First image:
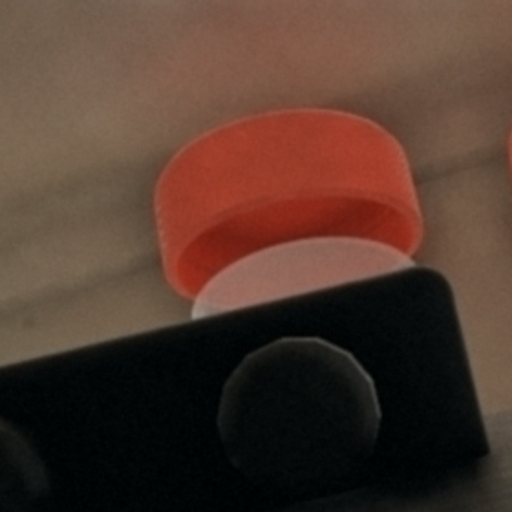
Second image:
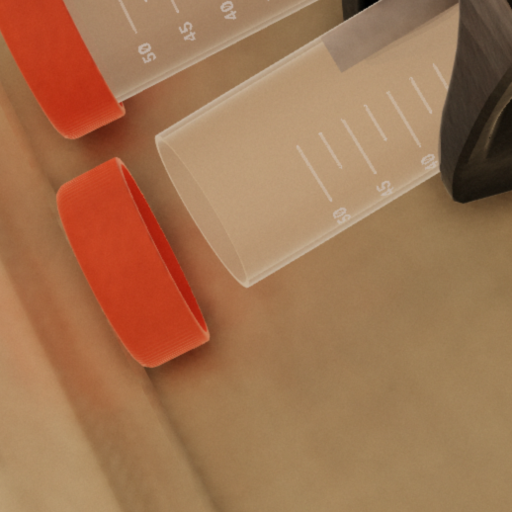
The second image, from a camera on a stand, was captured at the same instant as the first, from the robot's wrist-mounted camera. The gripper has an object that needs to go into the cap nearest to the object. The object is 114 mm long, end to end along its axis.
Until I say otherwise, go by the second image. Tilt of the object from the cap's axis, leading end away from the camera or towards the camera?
Away
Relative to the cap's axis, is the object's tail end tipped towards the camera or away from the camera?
Towards
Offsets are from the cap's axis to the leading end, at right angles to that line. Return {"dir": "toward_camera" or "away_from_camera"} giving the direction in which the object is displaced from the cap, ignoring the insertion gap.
{"dir": "toward_camera"}
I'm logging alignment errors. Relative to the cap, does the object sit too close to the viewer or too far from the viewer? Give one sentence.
It sits too close to the viewer.
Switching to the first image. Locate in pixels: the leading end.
[308, 304]
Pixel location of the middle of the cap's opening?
[296, 256]
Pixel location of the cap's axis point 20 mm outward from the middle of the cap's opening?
[324, 395]
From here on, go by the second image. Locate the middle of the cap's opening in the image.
[164, 247]
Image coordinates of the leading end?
[202, 211]
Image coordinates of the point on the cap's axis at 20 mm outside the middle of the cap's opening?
[269, 194]
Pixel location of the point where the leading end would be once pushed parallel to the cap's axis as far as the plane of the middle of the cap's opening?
[156, 234]
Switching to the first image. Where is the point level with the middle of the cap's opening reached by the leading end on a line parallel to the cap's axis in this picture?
[296, 243]
